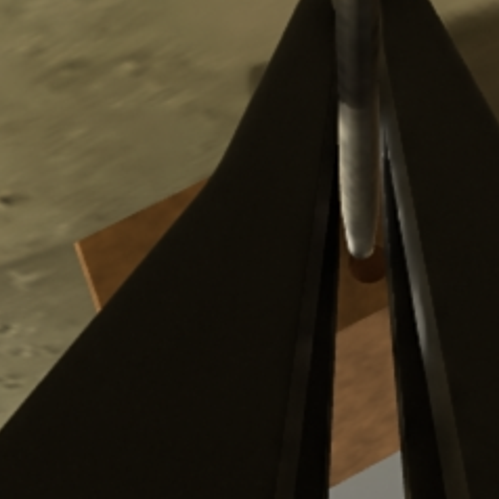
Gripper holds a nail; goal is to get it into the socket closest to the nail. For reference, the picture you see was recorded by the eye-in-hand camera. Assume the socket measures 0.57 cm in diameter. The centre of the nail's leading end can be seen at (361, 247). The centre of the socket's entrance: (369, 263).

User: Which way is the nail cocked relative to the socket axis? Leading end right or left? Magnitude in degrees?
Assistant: Left, 6°

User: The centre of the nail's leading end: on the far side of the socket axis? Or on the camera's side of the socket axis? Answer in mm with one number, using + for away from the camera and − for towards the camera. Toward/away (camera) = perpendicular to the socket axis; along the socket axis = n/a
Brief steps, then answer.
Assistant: Leading end at (361, 247), socket at (369, 263)
Gap along the axis ≈ 4.0 mm
Pushed straight in, it lands at (366, 263)
Its miss has a component of 1.3 px away from the camera
Scale that way ≈ 6.77 px/mm
Offset = 1.3 / 6.77 = 0.2 mm
=> +0.2

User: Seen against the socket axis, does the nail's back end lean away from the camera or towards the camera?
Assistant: Towards
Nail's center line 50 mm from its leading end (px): (357, 47)
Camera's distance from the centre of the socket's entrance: 16.9 cm
